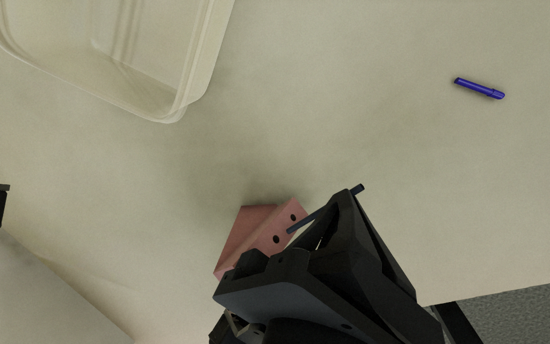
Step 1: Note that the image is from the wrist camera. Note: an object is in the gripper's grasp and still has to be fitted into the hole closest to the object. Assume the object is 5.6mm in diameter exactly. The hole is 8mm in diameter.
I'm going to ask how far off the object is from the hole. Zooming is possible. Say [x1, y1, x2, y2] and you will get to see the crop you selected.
[230, 180, 330, 280]
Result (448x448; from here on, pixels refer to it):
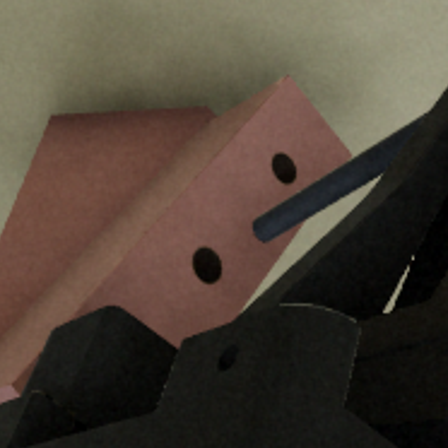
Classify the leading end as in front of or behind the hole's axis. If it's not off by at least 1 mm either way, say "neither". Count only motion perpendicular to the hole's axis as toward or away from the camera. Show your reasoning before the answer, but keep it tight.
Leading end at (261, 230), hole at (207, 265)
Gap along the axis ≈ 25.3 mm
Pushed straight in, it lands at (191, 262)
Its miss has a component of 13.2 px toward the viewer
Scale that way ≈ 3.4 px/mm
Offset = 13.2 / 3.4 = 3.9 mm
=> In front
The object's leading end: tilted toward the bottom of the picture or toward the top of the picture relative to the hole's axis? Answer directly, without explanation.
Down
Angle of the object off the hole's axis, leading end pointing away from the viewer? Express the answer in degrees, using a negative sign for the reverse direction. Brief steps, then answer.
If it were straight, the object would be seen about 43° from end-on
It's seen about 52° from end-on
Its tail end leans 52 - 43 = 9° away from the viewer, so its leading end points toward the viewer
=> -9
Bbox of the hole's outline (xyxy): [193, 247, 221, 283]
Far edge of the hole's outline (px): (219, 259)
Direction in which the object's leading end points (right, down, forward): [-0.64, 0.55, 0.53]
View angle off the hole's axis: 40°
